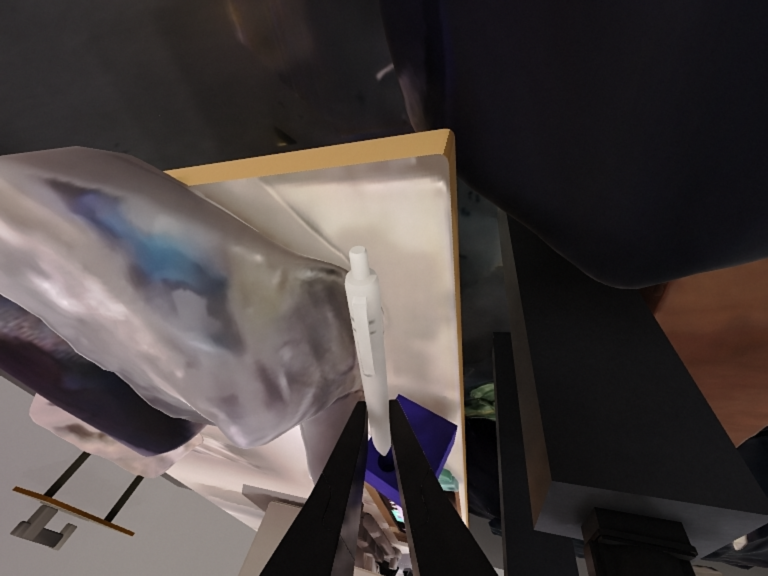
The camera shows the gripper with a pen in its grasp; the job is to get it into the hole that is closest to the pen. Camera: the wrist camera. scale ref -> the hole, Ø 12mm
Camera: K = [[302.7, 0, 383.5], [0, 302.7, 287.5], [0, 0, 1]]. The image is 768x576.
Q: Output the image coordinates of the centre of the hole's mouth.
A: [387, 461]
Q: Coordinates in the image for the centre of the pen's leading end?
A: [384, 455]
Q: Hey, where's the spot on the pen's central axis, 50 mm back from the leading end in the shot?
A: [378, 413]
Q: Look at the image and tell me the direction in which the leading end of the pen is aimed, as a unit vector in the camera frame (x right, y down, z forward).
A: [0.05, 0.75, 0.66]
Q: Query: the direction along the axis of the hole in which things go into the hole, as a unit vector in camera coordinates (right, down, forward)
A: [0.06, 0.77, 0.64]
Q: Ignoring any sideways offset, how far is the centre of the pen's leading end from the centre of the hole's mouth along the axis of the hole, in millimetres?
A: 8.3 mm
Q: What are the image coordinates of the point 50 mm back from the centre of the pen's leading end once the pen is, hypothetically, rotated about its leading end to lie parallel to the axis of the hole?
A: [378, 411]
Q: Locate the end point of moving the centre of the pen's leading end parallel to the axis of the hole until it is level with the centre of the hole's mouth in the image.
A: [385, 461]
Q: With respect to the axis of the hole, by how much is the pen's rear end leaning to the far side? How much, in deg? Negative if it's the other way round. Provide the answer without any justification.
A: -1
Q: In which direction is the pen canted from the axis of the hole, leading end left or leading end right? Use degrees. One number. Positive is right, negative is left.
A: 0
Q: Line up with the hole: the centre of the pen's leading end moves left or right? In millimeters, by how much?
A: Right, 1.5 mm
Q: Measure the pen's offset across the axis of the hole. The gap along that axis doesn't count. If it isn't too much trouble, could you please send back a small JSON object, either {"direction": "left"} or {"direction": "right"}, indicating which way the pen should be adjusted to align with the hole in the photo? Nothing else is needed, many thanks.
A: {"direction": "right"}
